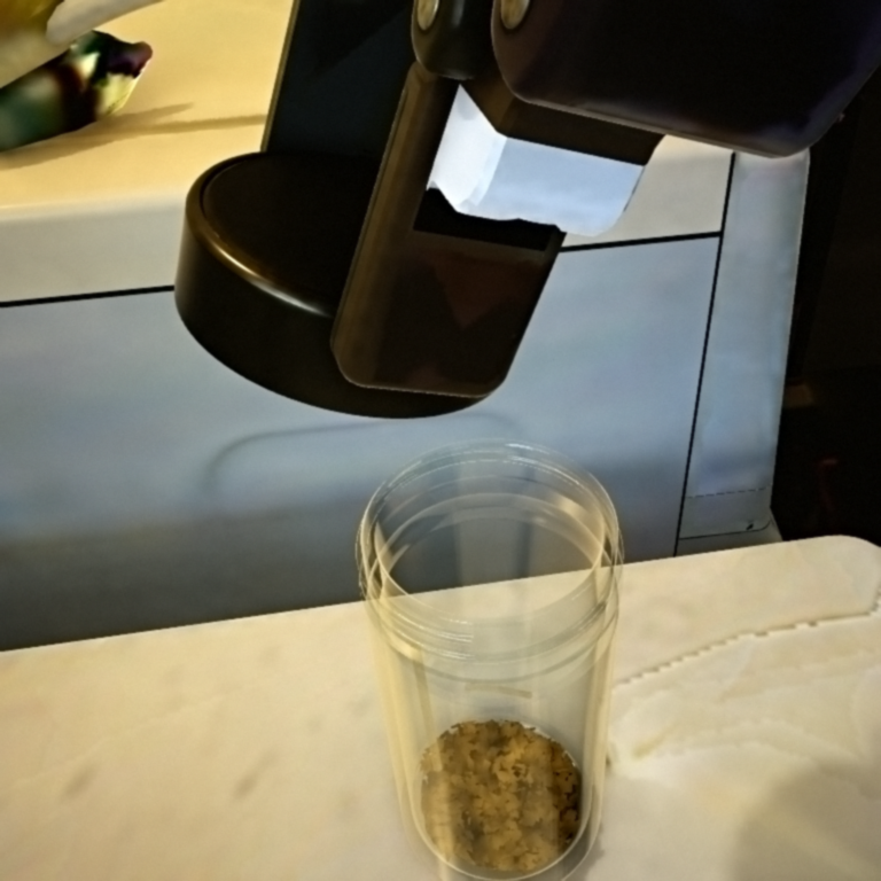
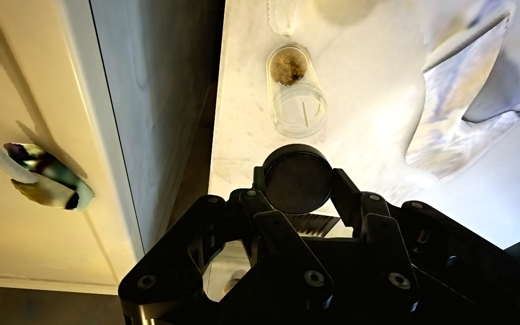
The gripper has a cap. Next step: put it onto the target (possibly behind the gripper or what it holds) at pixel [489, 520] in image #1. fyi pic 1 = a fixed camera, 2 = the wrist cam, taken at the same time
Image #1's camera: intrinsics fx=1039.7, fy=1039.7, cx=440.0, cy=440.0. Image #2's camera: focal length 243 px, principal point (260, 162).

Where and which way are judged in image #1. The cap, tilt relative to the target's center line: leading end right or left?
Left
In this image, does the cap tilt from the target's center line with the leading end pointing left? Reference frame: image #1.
Yes
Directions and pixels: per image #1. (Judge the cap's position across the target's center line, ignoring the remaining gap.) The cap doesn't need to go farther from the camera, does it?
No, it doesn't.
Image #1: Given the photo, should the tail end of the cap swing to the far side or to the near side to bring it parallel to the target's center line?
Near side
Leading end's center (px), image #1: (348, 314)
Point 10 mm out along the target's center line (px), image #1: (487, 478)
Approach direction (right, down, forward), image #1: [0.05, 0.75, 0.66]
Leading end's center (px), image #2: (294, 175)
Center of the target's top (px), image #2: (300, 119)
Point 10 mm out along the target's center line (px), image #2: (301, 126)
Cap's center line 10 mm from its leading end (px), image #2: (297, 182)
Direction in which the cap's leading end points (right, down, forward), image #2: [-0.01, -0.43, 0.90]
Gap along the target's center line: 43.9 mm
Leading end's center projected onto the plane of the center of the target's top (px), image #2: (289, 137)
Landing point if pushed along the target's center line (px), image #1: (375, 523)
